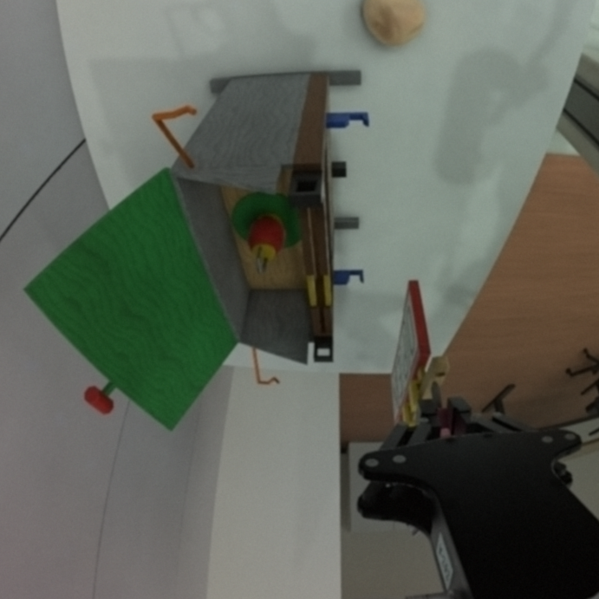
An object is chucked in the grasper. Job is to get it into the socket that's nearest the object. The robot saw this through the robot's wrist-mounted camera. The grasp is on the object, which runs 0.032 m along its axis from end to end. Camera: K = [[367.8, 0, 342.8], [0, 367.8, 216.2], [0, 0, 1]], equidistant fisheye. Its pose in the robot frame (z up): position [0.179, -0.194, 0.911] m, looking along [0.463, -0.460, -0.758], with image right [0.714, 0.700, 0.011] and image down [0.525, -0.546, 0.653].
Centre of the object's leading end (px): [434, 381]
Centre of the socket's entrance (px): [439, 374]
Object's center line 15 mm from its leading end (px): [437, 405]
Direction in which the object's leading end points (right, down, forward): [0.02, -0.65, 0.76]
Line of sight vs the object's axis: 67°
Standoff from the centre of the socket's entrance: 4.5 mm
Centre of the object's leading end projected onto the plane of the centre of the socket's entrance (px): [433, 374]
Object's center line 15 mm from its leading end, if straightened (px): [438, 405]
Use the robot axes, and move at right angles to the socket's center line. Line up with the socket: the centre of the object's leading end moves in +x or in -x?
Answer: +x
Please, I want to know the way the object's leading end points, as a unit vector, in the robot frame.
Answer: [0.03, 0.01, -1.00]
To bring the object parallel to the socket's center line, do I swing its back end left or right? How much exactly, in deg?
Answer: 1° right
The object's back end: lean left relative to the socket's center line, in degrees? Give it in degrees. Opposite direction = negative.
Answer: 1
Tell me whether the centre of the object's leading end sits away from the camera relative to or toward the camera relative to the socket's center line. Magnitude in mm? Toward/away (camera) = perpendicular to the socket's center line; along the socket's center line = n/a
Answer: 2.0 mm toward
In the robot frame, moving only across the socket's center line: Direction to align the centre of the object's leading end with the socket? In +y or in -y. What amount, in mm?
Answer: 2.1 mm +y
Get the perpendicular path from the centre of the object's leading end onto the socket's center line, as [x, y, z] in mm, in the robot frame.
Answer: [3.5, 2.1, 0.0]
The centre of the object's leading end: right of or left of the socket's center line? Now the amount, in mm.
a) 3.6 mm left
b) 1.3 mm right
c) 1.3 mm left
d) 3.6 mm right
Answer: a
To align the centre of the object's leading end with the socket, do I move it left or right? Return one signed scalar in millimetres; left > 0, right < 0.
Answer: -3.6
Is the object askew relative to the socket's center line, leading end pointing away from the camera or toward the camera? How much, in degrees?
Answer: 1° away
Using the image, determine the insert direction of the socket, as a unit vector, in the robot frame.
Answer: [0.00, 0.00, -1.00]
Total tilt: 2°
